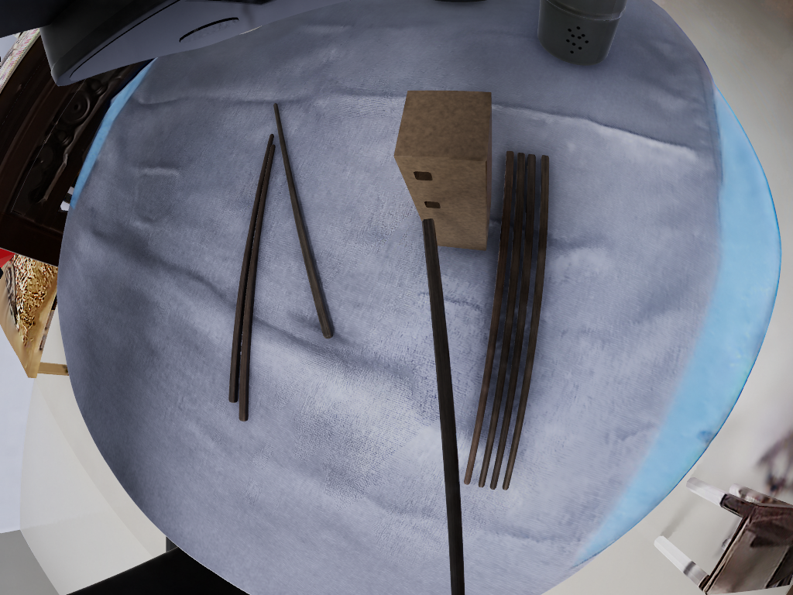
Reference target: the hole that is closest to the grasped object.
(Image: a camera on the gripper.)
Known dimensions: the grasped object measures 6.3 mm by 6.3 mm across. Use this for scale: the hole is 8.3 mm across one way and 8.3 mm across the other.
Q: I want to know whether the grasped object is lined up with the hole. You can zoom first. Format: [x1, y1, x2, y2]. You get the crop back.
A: [380, 170, 490, 280]
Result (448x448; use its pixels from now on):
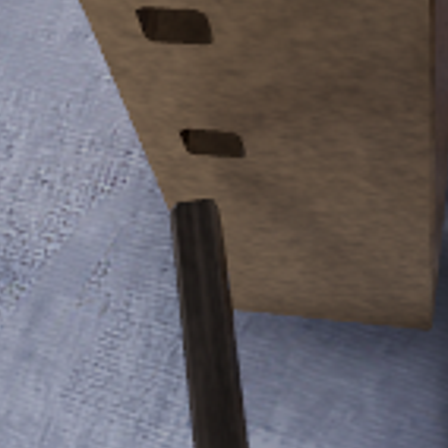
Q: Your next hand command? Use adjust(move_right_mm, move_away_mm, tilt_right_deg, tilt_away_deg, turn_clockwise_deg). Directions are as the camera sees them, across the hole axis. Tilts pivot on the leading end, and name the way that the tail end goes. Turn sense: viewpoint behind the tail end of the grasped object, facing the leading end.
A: adjust(1.1, 8.1, -12, 17, -1)
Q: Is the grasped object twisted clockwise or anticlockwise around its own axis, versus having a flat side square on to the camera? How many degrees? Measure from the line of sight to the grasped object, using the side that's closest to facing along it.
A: Hard to tell from this view: somewhere between 13.0 deg clockwise and 17.0 deg anticlockwise. A closer look or another angle would help.
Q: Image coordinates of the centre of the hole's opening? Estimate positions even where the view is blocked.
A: (213, 143)
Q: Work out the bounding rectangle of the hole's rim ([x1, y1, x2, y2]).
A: [177, 127, 247, 158]
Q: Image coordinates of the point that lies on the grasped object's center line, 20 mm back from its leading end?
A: (209, 338)
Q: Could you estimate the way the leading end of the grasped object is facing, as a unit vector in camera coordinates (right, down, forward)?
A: [-0.04, -0.89, 0.45]
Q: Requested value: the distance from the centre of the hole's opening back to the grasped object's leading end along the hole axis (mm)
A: 13.1
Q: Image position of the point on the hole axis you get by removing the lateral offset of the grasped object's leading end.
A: (199, 232)
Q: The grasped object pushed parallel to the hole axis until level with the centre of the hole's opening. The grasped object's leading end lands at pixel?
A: (208, 116)
